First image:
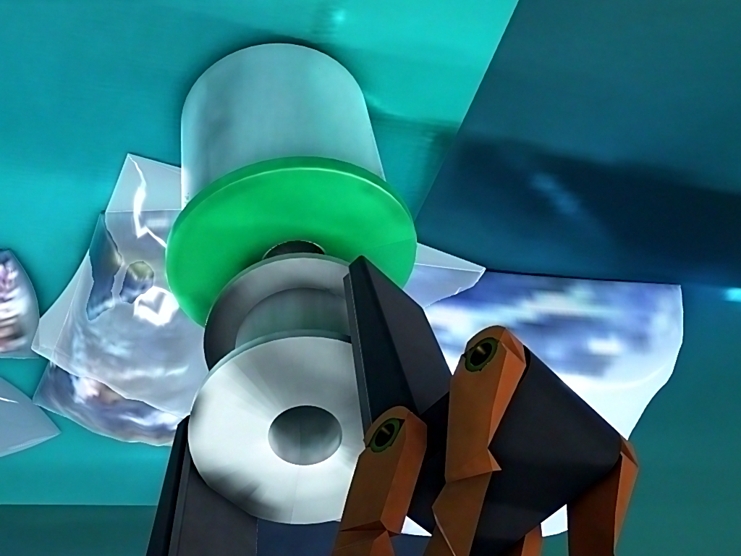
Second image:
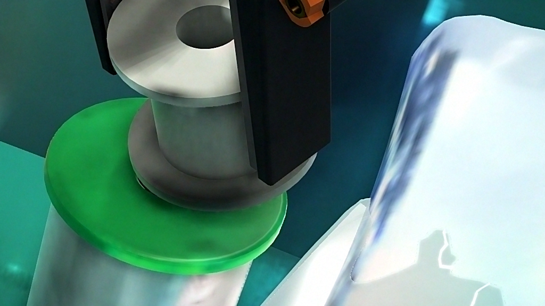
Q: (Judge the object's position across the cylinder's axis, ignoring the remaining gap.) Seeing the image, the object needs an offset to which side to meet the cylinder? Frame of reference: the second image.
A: The left

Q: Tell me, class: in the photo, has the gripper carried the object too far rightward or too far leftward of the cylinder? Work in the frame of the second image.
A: It has carried it too far rightward.

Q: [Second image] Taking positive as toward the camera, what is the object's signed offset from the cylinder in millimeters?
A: -1.8 mm

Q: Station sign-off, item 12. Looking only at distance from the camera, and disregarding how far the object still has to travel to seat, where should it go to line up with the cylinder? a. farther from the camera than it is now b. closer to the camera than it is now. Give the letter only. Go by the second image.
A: b

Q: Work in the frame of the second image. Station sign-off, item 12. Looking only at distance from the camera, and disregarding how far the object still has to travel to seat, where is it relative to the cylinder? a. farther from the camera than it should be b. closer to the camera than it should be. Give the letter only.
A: a

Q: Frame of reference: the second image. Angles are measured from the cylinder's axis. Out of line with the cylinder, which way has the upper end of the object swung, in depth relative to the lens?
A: Toward the lens

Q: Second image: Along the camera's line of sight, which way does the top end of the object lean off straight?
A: Toward the camera

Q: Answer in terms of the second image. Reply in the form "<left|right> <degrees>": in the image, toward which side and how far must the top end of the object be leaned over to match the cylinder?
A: right 17

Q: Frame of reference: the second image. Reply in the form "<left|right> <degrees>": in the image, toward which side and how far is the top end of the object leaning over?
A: left 17

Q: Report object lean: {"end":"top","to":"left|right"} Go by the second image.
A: {"end":"top","to":"left"}
